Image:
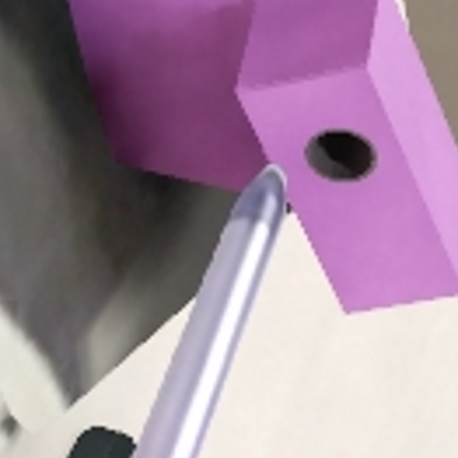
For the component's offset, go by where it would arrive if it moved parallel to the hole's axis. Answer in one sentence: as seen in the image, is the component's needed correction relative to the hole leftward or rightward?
Its needed correction is rightward.
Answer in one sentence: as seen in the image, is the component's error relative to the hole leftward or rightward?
Its error is leftward.
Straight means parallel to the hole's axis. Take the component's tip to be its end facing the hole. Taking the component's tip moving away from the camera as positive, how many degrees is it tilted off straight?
9°
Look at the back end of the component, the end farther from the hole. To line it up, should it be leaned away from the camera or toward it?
Away
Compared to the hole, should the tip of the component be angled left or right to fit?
Left.
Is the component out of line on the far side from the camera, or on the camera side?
On the far side from the camera, 2.6 mm.
